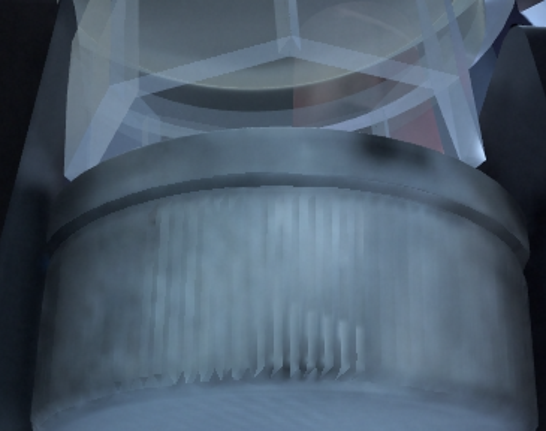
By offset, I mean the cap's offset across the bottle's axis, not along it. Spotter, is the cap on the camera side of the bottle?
No
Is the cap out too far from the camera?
Yes
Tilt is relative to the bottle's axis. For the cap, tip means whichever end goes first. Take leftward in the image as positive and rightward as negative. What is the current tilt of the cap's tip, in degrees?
-4°
